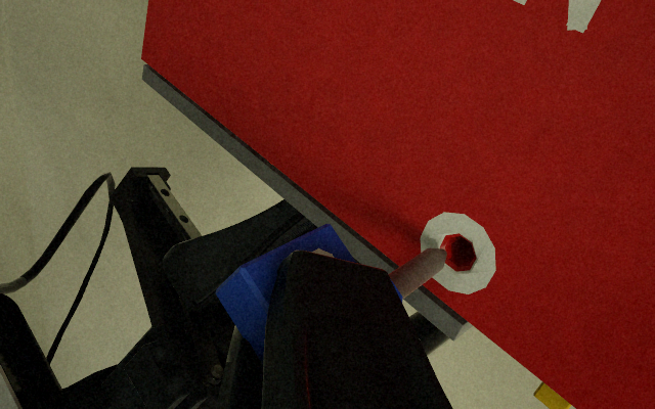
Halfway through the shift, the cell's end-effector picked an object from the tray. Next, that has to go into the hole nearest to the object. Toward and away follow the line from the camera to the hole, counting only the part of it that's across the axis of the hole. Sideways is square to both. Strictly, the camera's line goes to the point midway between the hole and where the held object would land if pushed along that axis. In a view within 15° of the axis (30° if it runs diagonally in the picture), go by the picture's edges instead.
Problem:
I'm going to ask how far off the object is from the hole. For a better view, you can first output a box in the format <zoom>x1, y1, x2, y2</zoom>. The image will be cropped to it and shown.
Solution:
<zoom>360, 170, 510, 320</zoom>
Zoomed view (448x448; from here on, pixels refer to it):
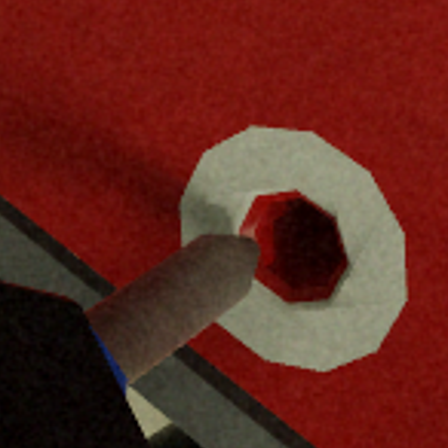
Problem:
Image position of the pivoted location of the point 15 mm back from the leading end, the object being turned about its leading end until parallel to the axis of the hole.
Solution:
(143, 307)
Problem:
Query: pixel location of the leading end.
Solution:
(249, 247)
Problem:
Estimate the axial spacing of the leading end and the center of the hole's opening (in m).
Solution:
0.0016
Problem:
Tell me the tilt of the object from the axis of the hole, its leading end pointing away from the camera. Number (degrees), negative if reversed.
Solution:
+1
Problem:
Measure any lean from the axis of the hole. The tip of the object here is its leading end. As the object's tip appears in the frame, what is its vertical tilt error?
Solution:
Tip tilted up
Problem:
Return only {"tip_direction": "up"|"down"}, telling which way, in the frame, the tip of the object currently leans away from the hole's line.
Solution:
{"tip_direction": "up"}
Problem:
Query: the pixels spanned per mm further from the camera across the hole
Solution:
10.3
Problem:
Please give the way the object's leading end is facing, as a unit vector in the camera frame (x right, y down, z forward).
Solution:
[0.62, -0.28, 0.73]
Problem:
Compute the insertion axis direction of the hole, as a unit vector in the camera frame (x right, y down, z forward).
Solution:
[0.66, -0.24, 0.71]
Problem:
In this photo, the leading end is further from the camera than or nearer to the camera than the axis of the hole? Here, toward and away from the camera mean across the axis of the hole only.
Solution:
Further
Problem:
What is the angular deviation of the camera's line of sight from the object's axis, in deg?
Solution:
36
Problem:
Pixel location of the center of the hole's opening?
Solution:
(288, 249)
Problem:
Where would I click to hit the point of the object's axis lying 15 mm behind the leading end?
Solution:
(151, 316)
